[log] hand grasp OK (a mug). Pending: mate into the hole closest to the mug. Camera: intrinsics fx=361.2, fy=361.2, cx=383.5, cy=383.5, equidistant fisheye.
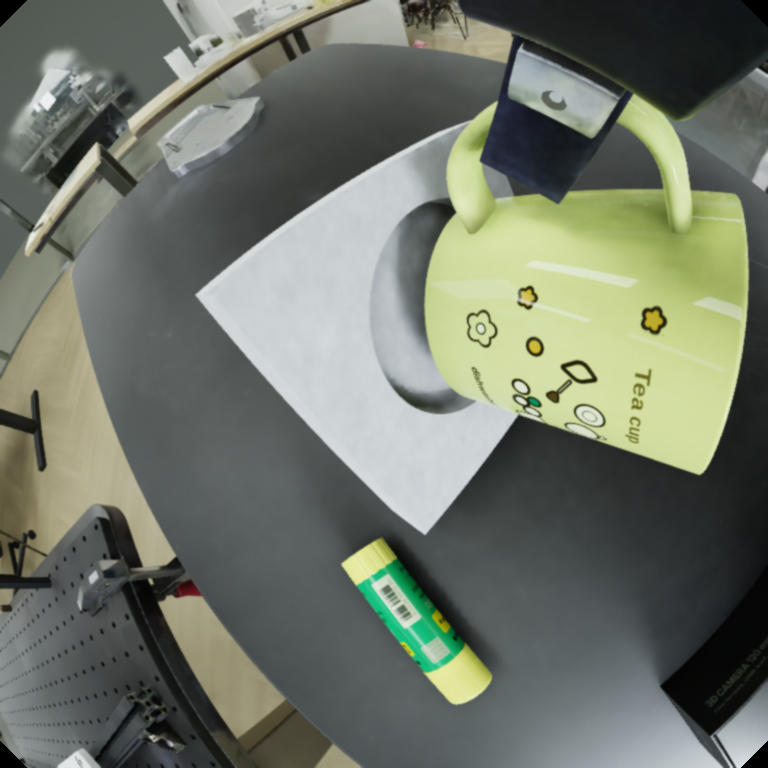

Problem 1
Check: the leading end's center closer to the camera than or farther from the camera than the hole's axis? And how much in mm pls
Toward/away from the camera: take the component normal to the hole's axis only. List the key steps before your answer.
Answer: Leading end at (491, 300), hole at (461, 307)
Gap along the axis ≈ 3.7 mm
Pushed straight in, it lands at (484, 300)
Its miss has a component of 23.1 px farther from the camera
Scale that way ≈ 1.56 px/mm
Offset = 23.1 / 1.56 = 14.8 mm
Final answer: farther, 14.8 mm
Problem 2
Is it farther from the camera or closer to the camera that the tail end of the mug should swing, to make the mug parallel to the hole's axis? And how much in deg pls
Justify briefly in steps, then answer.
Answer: If it were straight, the mug would be seen about 53° from end-on
It's seen about 57° from end-on
Its tail end leans 57 - 53 = 4° farther from the camera, so its leading end points closer to the camera
Final answer: closer, 4 degrees
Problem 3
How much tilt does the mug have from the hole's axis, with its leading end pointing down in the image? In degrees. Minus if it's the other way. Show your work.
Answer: Leading end at (491, 300)
50 mm back along its center line: (607, 315)
If it were straight, that would be at (604, 314)
The difference has a component of 0.5 px down in the image
At about 2.91 px/mm, that's 0.5 / 2.91 = 0.2 mm
Its tail end leans asin(0.2 / 50) = 0° that way
Final answer: 0
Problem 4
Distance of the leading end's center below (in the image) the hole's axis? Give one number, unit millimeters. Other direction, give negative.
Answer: -4.0
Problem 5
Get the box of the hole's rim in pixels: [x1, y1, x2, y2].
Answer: [369, 198, 520, 414]
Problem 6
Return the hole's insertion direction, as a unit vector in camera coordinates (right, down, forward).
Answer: [-0.58, -0.22, 0.78]
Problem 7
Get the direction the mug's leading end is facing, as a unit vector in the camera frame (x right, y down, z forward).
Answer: [-0.64, -0.22, 0.74]
